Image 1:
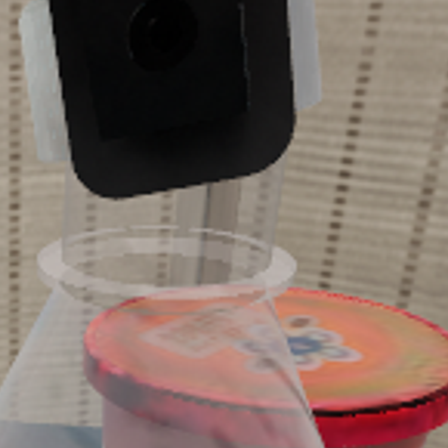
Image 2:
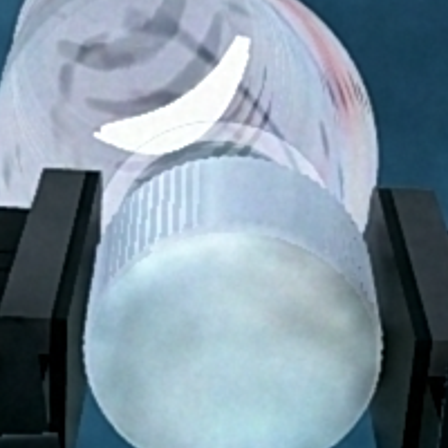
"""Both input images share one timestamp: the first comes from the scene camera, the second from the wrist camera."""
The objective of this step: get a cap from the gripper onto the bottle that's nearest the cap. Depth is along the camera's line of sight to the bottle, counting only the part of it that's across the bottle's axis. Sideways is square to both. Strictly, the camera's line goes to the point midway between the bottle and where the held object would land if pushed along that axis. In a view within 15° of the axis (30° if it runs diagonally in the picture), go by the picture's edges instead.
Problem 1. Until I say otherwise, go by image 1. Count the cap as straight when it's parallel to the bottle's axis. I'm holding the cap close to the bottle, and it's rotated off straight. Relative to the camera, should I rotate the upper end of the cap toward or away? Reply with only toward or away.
toward

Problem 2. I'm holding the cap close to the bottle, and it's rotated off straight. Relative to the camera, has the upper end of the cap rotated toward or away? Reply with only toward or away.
away

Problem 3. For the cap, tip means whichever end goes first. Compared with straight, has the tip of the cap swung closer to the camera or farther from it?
closer

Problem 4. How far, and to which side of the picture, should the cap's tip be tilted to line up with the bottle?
12° to the left

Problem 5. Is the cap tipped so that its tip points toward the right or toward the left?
Its tip points toward the right.
